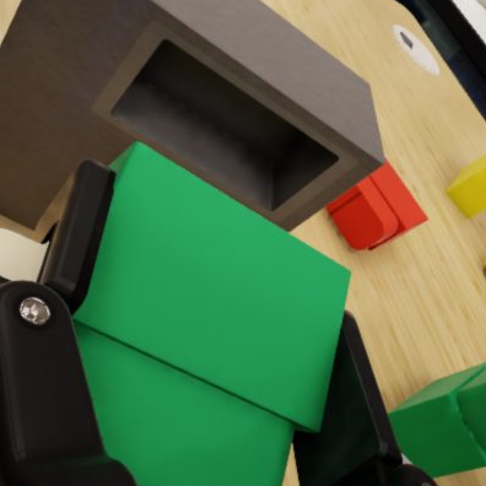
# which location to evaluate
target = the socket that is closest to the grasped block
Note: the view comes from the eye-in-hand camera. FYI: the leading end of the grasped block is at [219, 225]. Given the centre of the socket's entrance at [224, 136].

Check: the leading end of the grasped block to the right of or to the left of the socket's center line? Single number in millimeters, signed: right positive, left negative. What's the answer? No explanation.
2.0

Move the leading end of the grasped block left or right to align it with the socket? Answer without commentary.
Left

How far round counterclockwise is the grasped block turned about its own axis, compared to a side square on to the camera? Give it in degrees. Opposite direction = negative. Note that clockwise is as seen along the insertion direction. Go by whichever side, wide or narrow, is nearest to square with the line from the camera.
-25

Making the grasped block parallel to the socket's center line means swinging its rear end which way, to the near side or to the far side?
Near side

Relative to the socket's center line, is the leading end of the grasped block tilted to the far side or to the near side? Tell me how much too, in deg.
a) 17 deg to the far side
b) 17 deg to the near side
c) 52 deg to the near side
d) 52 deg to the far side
b

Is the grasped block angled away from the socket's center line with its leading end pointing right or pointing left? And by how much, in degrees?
Right, 10 deg

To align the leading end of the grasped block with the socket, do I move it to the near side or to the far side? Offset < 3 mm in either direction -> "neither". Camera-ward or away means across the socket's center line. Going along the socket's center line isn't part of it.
neither

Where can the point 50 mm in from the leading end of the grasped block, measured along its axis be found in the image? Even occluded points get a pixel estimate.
[144, 437]

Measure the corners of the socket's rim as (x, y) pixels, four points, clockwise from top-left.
[164, 37], [341, 158], [271, 212], [108, 114]

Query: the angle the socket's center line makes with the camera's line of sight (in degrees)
39 deg

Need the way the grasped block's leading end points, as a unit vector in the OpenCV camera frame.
[0.32, -0.81, 0.49]

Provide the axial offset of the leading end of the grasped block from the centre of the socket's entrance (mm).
36.3 mm

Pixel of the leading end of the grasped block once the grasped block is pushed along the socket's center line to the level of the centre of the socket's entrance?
[231, 136]

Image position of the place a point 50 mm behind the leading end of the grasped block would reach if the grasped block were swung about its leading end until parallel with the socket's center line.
[190, 433]
